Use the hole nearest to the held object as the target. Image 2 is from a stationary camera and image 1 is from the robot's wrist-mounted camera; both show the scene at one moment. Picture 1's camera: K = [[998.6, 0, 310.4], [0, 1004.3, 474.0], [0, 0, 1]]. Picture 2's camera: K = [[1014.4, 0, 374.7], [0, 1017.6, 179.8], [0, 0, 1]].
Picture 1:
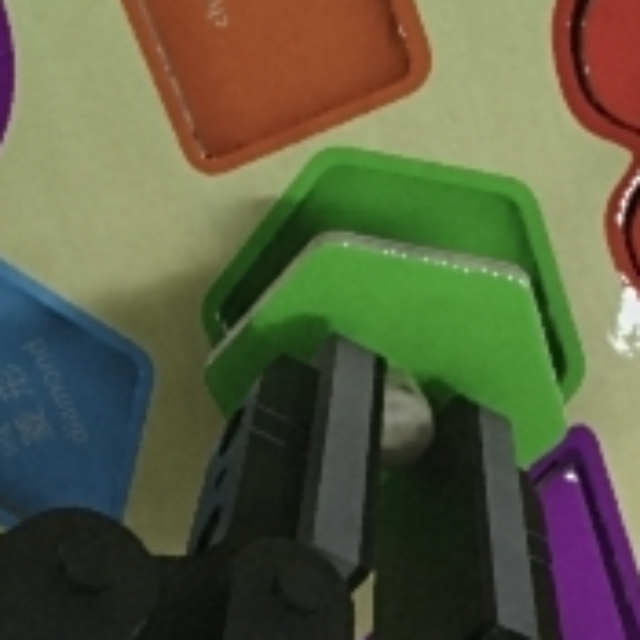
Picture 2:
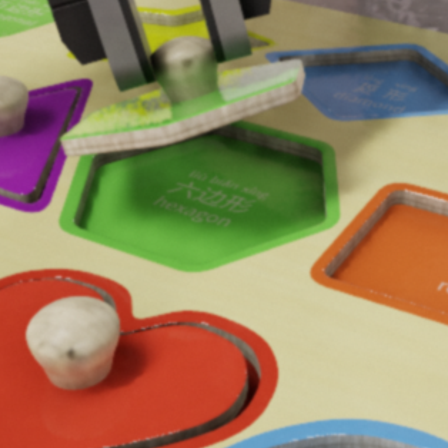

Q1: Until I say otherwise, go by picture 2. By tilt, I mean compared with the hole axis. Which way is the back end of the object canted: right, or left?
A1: It's canted left.

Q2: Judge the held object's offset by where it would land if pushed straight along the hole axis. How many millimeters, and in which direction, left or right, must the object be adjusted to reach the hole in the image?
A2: 2 mm, right

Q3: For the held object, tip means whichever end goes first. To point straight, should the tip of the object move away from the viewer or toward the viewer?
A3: away

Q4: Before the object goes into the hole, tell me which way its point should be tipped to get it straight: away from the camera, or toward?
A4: Away

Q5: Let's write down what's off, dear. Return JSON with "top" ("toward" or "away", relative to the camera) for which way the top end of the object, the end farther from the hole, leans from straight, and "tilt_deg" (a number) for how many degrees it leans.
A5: {"top": "away", "tilt_deg": 18}

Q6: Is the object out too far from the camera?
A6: Yes

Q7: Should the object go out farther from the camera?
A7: No

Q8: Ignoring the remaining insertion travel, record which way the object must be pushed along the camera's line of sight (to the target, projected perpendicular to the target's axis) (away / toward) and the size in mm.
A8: Toward, 3 mm
